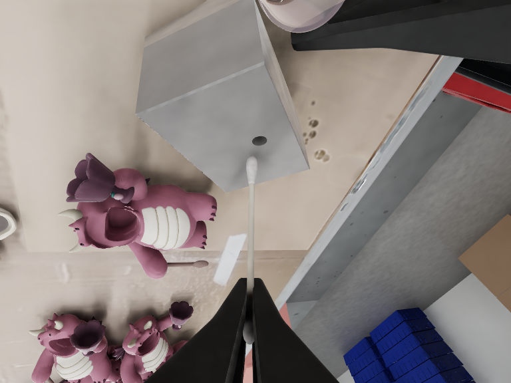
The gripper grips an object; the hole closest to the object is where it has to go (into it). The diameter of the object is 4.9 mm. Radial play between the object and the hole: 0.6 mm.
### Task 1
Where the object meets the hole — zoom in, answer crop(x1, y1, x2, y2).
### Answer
crop(200, 110, 320, 230)
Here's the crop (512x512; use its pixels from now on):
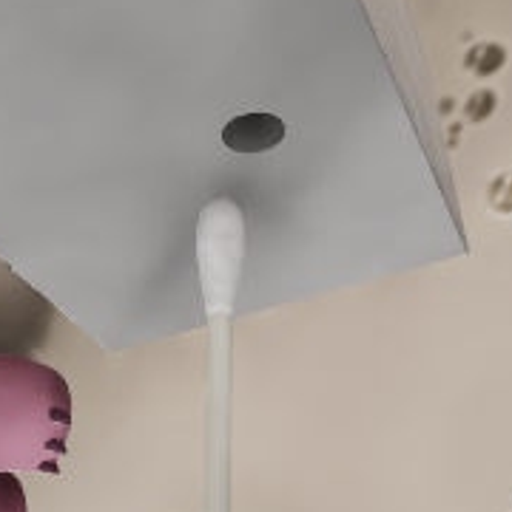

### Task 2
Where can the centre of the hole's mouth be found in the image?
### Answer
[253, 133]

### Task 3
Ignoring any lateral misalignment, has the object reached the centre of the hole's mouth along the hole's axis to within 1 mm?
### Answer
Yes

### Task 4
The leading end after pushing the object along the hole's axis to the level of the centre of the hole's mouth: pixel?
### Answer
[221, 194]

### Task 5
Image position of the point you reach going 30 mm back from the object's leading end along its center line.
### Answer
[218, 472]

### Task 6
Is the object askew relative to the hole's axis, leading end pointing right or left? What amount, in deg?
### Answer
Right, 6.2°

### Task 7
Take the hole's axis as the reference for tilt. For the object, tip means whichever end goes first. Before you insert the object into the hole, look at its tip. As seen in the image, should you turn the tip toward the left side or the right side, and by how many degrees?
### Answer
The left side, 6.2 degrees

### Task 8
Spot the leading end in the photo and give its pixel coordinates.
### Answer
[221, 196]

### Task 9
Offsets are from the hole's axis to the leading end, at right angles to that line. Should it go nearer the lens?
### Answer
Yes

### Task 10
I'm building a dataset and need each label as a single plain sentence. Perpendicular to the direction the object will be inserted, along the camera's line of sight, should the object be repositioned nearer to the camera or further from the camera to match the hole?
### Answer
It should be repositioned nearer to the camera.

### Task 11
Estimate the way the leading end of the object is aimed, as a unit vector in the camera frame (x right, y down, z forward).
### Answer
[0.00, -0.91, 0.42]

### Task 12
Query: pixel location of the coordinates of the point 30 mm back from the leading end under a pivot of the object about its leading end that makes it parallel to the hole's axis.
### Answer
[252, 465]

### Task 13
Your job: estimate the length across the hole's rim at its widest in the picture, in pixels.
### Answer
64 px

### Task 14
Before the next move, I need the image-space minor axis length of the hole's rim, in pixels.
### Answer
39 px

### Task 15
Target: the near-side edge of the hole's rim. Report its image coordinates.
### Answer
[251, 112]
